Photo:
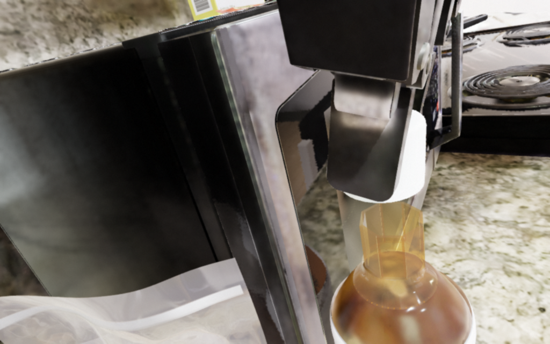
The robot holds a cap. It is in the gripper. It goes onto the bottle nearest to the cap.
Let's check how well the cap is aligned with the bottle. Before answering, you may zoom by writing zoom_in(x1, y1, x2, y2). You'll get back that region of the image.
zoom_in(310, 120, 450, 260)
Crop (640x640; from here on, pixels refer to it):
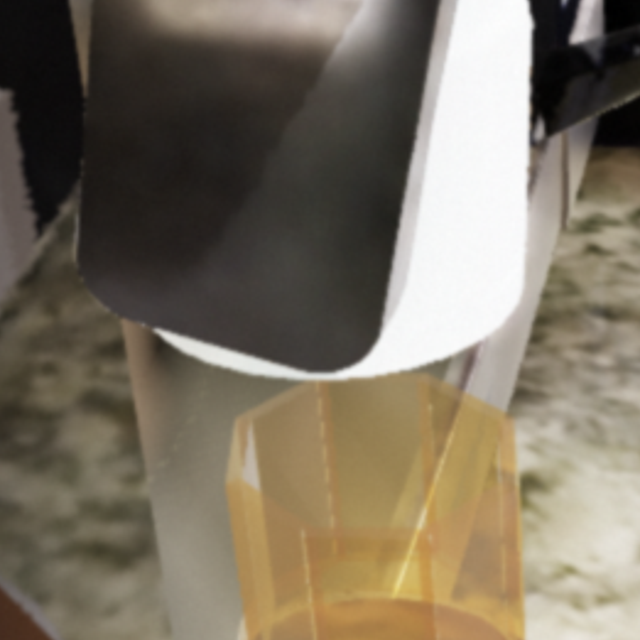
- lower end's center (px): (322, 279)
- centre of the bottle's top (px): (367, 449)
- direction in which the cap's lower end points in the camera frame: [0.21, 0.87, 0.44]
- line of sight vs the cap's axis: 60°
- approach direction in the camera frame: [0.22, 0.87, 0.44]
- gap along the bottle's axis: 18.6 mm
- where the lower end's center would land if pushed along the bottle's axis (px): (340, 459)
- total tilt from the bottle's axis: 1°
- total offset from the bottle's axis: 2.7 mm
